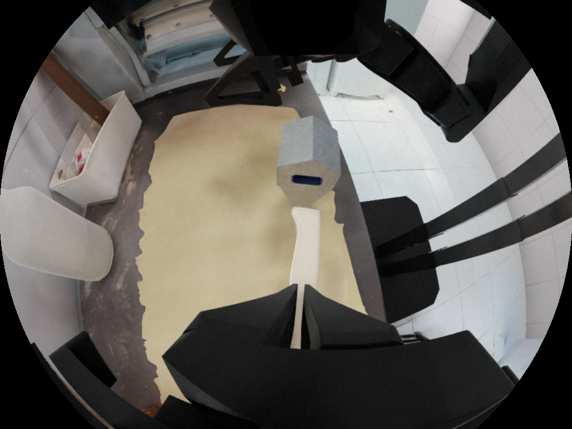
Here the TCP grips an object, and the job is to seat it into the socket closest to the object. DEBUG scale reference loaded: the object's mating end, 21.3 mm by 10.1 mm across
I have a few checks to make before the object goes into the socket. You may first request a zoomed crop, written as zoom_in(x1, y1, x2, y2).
zoom_in(230, 150, 400, 320)
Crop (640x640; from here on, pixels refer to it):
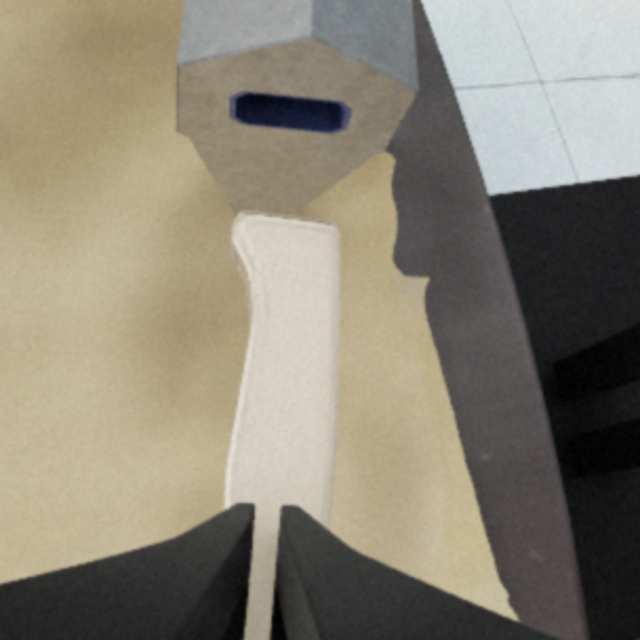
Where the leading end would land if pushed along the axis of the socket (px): (290, 105)
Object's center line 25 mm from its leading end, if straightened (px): (280, 348)
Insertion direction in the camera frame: [0.08, -0.93, 0.35]

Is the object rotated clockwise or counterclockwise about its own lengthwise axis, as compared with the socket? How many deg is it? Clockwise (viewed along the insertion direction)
Clockwise, 2.5°
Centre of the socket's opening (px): (290, 113)
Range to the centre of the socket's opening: 16.0 cm

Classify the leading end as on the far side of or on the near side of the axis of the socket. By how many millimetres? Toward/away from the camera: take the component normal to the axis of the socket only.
Near side, 3 mm

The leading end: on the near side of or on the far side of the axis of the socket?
Near side

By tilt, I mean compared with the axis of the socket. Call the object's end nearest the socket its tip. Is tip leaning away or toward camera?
away

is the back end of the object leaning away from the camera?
no
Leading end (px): (286, 222)

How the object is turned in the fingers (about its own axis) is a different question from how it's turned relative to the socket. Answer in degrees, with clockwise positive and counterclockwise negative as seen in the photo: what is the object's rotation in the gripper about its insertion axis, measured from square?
+9.7°

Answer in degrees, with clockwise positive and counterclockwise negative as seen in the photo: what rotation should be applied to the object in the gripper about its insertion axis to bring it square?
-9.7°
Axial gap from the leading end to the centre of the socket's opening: 27 mm
